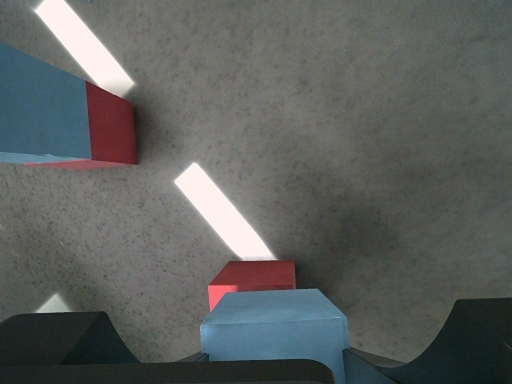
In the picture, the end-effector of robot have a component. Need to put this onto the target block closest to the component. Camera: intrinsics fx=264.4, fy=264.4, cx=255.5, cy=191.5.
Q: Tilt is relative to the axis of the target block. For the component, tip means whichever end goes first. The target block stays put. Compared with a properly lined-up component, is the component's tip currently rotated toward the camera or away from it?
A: The tip is rotated 12° away from the camera.
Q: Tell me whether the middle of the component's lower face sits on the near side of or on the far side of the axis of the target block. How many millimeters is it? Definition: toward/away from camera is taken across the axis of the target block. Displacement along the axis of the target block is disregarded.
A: Near side, 4.3 mm
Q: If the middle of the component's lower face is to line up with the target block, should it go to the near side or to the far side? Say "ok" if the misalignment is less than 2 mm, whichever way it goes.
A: Far side
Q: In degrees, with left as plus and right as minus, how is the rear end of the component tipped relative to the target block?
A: -4°
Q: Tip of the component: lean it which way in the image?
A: Right
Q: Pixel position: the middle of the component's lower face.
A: x=273, y=339
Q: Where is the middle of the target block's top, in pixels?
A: x=251, y=327
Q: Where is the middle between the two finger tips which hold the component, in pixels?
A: x=272, y=347
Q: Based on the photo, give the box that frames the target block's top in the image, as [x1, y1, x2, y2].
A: [207, 284, 297, 371]
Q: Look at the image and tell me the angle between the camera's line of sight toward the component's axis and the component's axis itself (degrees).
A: 20°
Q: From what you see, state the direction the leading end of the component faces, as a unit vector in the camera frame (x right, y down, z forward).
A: [0.03, 0.16, 0.99]
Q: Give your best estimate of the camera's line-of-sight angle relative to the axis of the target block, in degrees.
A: 31°
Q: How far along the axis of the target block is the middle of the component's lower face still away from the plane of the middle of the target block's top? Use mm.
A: 13.4 mm
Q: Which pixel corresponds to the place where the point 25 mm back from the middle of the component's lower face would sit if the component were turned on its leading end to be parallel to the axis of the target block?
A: x=269, y=366
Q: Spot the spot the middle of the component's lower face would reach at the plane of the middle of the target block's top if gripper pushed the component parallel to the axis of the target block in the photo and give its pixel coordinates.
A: x=274, y=328
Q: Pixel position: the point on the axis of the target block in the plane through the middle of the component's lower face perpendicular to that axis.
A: x=248, y=338
